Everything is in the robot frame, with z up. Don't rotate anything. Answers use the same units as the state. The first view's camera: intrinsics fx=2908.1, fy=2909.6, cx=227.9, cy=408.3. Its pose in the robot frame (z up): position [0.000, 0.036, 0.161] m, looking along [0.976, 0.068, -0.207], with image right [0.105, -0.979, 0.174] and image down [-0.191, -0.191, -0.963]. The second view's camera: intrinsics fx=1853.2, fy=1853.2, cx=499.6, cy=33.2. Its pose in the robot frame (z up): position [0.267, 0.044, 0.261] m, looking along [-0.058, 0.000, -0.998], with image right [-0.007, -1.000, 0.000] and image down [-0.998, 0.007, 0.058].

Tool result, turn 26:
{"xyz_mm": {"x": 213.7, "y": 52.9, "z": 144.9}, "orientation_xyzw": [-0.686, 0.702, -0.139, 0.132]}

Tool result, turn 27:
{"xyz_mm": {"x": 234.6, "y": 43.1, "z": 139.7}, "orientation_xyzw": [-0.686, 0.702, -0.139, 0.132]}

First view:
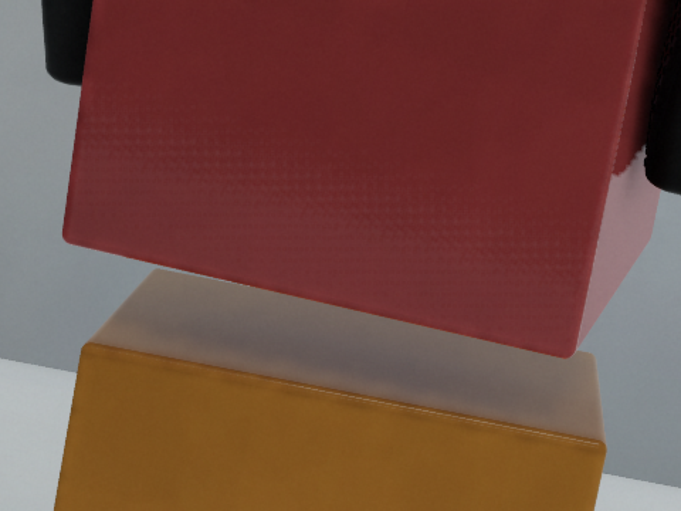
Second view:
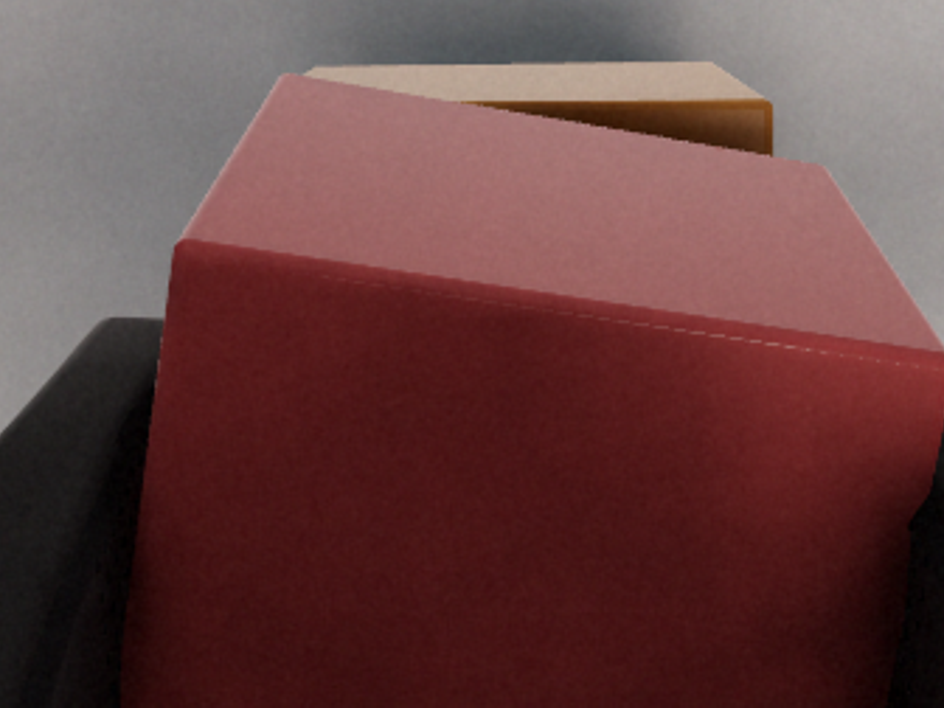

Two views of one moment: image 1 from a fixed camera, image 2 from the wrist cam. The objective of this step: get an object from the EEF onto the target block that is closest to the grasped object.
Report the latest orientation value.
[-0.686, 0.702, -0.139, 0.132]

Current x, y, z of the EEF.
{"x": 234.6, "y": 43.1, "z": 139.7}

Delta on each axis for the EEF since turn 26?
{"x": 20.9, "y": -9.8, "z": -5.2}
